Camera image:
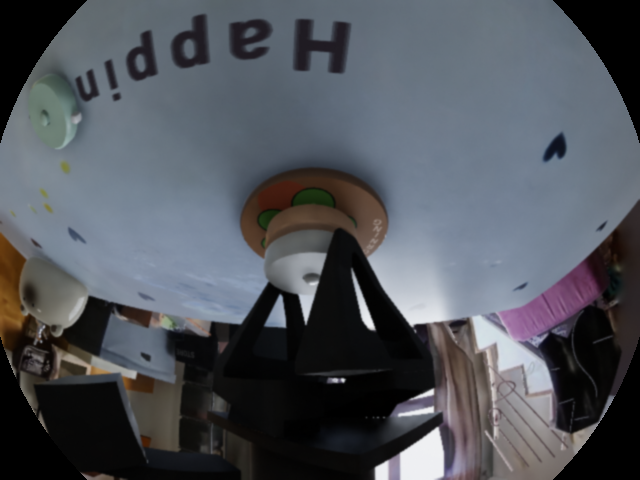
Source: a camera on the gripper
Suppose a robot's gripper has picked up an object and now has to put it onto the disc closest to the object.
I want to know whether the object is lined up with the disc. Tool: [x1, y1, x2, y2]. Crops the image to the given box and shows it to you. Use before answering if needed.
[210, 170, 370, 330]
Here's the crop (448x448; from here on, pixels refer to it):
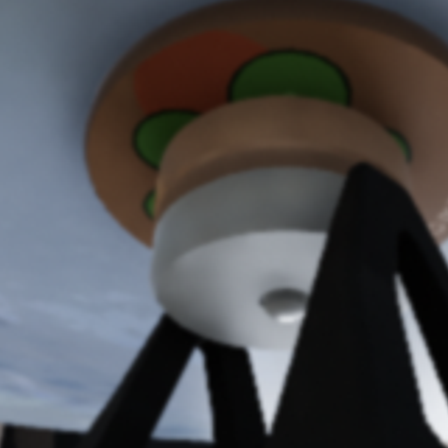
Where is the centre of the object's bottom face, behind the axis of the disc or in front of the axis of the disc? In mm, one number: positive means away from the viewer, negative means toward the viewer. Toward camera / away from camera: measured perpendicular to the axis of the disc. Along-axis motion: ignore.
+2.4
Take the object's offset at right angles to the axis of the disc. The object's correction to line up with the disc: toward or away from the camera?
Toward
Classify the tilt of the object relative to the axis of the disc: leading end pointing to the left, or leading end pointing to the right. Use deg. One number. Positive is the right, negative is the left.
-0.9
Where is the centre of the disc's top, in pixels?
(283, 231)
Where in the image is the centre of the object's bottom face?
(285, 240)
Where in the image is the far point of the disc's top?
(283, 294)
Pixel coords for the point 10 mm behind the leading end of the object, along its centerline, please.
(285, 280)
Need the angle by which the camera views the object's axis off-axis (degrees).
57.5
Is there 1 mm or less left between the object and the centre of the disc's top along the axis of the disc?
Yes
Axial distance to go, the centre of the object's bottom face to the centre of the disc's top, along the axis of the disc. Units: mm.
0.7 mm
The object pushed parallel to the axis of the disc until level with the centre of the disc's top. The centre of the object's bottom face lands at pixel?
(285, 237)
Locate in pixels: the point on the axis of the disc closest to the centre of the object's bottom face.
(283, 234)
